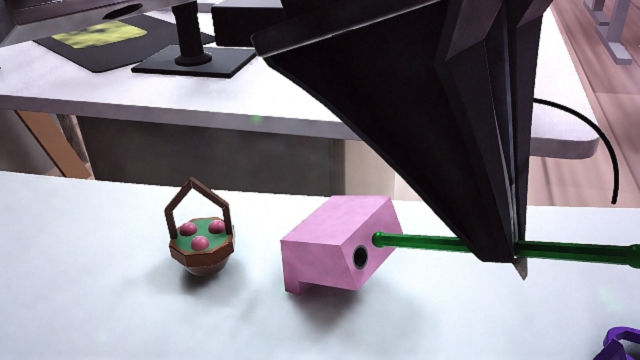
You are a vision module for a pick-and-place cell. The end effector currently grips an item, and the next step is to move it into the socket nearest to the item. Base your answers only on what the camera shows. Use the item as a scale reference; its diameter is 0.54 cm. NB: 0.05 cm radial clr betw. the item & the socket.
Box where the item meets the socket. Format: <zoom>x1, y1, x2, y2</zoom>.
<zoom>310, 170, 450, 310</zoom>
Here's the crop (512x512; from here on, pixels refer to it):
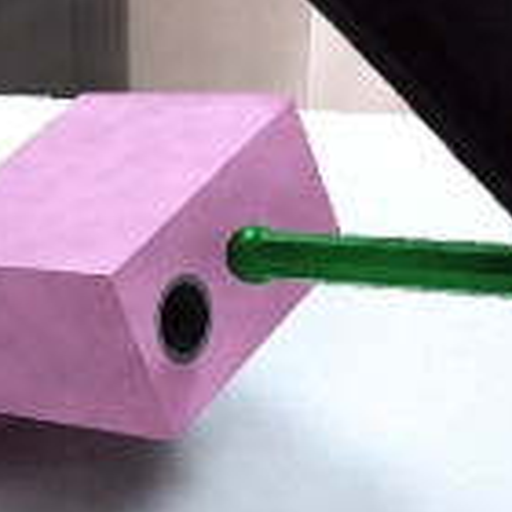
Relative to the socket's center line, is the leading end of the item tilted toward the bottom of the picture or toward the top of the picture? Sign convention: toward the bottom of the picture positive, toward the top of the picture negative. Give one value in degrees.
0
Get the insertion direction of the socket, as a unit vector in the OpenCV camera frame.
[-0.72, 0.02, 0.70]
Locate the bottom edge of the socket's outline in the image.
(181, 355)
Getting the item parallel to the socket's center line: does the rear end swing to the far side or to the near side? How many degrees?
Far side, 1°
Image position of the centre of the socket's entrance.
(184, 318)
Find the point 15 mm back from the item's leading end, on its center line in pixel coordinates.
(371, 262)
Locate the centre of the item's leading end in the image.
(231, 253)
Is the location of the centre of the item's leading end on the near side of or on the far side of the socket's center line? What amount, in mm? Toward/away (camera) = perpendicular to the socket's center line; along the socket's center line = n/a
Far side, 1 mm
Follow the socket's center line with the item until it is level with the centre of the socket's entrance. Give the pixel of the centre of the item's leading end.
(200, 251)
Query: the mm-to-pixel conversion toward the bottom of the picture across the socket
11.3
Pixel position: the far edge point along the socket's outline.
(207, 320)
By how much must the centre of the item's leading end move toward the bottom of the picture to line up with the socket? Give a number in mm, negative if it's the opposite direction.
6
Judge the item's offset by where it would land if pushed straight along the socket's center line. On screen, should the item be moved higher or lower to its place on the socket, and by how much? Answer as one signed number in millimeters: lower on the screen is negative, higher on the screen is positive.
-6 mm
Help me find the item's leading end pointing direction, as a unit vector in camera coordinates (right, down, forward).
[-0.70, 0.03, 0.72]
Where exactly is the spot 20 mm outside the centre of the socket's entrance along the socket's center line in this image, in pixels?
(373, 338)
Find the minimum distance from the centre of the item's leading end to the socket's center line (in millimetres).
6 mm
